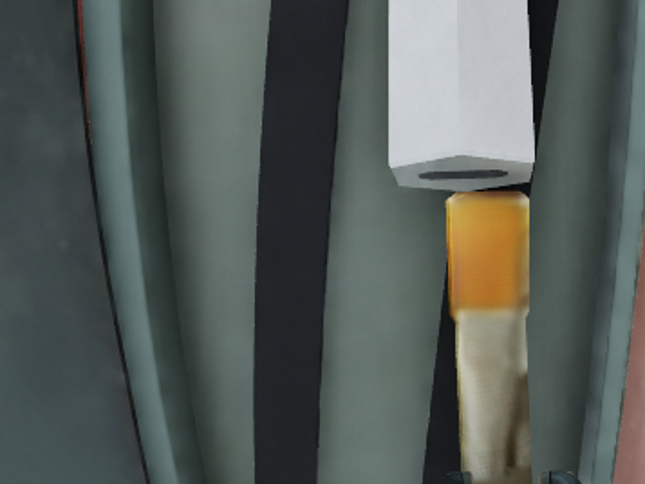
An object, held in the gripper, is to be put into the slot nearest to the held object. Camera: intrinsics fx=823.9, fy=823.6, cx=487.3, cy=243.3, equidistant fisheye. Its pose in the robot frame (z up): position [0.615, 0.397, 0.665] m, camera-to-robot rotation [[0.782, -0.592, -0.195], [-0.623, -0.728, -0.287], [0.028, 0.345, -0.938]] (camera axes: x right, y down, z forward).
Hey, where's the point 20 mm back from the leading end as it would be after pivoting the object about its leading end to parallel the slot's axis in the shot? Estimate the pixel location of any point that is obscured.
(492,358)

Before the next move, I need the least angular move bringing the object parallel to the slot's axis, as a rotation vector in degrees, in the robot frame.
[-5, 3, 0]

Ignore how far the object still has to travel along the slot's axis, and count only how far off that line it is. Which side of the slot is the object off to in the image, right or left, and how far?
Right, 3 mm

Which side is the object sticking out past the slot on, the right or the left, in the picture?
right

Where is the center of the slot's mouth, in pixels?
(463,174)

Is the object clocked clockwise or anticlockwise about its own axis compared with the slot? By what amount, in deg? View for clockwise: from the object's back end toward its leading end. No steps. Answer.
15° clockwise

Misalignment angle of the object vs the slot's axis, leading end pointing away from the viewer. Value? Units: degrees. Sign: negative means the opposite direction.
-6

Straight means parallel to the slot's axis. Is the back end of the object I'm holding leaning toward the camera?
No.

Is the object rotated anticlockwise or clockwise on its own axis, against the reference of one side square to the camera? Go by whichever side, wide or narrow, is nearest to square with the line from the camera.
clockwise

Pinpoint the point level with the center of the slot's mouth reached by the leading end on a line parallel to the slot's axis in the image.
(486,175)

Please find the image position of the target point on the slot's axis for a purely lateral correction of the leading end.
(463,192)

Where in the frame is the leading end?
(487,192)

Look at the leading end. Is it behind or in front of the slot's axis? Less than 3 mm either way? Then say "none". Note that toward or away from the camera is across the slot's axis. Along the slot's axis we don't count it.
none

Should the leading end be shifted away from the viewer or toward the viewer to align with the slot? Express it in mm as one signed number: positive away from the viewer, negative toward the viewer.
-1

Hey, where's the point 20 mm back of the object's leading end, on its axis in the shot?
(493,357)

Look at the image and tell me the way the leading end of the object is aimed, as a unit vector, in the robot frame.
[0.55, 0.74, -0.39]

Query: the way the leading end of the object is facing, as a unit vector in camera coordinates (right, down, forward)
[-0.04, -1.00, 0.05]
